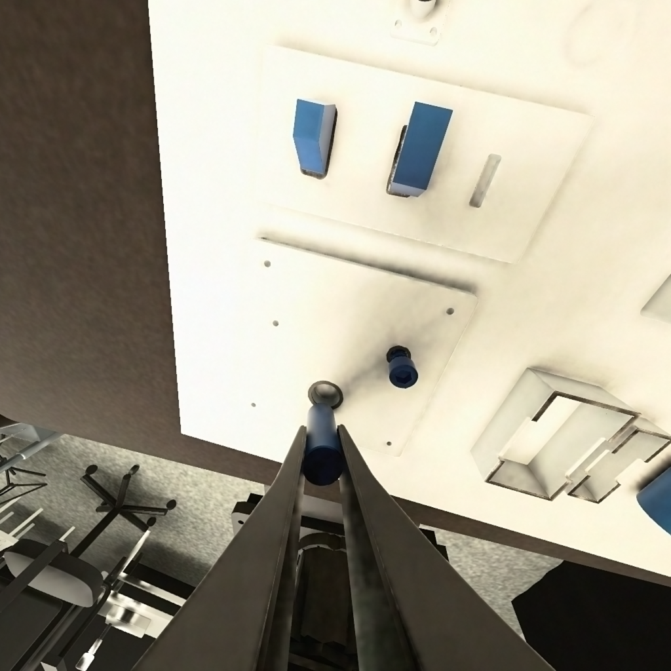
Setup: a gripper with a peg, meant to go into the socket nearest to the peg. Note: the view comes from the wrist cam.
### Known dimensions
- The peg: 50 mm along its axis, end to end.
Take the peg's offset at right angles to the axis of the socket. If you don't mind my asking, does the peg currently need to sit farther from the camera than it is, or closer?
closer
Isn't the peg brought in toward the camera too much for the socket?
No
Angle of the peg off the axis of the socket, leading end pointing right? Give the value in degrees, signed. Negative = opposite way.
-7
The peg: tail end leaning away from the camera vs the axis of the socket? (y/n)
no
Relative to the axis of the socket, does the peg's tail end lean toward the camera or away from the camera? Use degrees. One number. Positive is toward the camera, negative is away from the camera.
24
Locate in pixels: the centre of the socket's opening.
(325, 396)
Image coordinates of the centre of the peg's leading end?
(320, 415)
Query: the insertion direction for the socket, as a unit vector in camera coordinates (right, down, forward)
[0.14, -0.39, 0.91]
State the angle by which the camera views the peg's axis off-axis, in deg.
21°
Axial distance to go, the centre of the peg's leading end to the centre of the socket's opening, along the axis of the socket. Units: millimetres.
5.0 mm
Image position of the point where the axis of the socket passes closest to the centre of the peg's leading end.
(323, 401)
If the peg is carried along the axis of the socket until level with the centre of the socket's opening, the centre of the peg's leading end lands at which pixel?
(322, 409)
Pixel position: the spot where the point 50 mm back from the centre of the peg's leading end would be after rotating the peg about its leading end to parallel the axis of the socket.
(295, 504)
